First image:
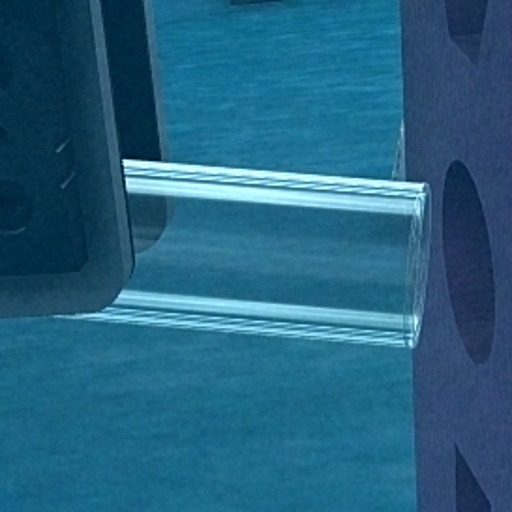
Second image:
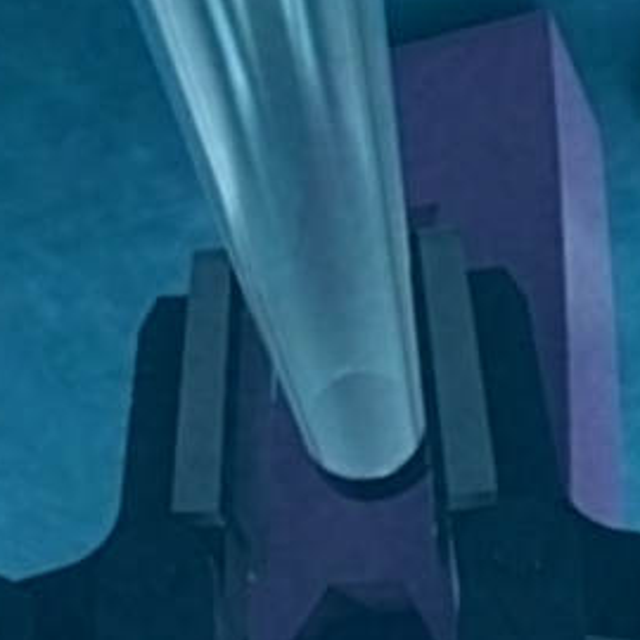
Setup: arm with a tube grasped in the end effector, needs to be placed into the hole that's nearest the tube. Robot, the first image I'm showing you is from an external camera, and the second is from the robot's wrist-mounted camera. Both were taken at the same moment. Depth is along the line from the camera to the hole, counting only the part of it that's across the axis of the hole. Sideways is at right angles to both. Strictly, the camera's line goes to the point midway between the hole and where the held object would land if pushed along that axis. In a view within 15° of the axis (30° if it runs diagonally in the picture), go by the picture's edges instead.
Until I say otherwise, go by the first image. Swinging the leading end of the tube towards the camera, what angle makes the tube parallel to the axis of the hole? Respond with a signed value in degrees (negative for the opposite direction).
-16
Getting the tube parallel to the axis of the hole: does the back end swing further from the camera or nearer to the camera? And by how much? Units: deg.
nearer, 16°
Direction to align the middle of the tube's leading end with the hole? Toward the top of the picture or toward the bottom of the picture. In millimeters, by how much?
down, 0.3 mm
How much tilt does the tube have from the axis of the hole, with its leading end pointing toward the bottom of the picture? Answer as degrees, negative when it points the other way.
12
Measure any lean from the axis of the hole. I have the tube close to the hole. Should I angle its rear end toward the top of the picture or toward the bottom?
Bottom
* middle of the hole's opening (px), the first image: [467, 263]
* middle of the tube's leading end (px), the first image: [423, 266]
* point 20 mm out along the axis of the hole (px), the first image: [305, 283]
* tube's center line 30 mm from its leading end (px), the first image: [177, 246]
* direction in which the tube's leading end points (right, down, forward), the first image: [0.99, 0.09, -0.10]
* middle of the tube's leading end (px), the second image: [363, 422]
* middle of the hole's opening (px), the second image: [378, 432]
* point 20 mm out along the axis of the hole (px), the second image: [328, 382]
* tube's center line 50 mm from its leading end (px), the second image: [330, 288]
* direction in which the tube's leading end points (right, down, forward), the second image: [0.12, 0.63, 0.76]
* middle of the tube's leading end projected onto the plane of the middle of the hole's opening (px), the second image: [376, 435]
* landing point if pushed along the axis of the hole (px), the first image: [468, 261]
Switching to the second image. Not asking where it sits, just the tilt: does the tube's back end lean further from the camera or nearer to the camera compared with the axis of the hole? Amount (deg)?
nearer, 17°
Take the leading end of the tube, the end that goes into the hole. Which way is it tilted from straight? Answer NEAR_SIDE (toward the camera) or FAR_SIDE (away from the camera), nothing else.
FAR_SIDE
